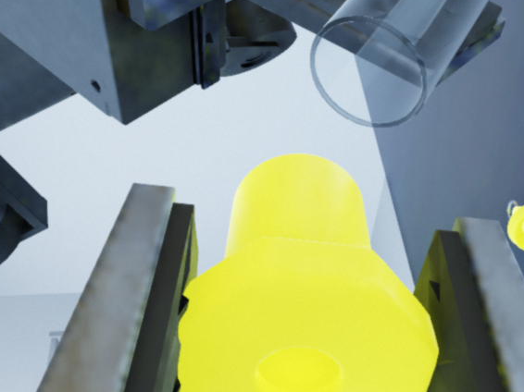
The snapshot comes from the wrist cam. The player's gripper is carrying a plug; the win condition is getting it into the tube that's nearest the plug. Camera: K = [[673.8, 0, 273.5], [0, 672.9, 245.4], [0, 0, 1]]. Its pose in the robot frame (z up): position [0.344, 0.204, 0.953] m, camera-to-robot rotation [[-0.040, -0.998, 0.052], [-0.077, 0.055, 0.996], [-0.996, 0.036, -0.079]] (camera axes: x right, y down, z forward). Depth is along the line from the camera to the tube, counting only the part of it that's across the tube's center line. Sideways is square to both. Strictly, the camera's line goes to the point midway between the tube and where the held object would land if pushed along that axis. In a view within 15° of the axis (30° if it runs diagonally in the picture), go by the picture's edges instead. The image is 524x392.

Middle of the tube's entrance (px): [365, 76]
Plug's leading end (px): [297, 210]
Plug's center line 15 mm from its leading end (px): [298, 286]
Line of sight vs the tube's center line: 41°
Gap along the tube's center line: 28.3 mm
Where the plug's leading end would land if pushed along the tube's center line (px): [386, 83]
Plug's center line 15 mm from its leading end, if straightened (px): [235, 298]
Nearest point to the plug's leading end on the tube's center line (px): [273, 200]
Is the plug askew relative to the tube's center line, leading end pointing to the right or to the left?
Left
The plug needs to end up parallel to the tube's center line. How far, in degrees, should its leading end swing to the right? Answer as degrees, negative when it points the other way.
17
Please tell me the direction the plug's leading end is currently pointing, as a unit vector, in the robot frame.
[0.61, 0.78, -0.11]
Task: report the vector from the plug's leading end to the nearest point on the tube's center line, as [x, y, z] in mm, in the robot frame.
[1.5, 1.1, 2.8]
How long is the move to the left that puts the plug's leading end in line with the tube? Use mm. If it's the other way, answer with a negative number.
3.2
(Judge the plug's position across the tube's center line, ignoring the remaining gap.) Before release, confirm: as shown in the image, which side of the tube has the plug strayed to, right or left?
Right
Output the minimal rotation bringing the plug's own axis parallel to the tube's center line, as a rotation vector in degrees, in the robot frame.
[-22, 16, -15]
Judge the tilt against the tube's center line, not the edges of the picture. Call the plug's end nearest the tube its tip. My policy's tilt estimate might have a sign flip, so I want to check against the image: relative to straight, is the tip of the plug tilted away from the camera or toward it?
The tip is tilted away from the camera.
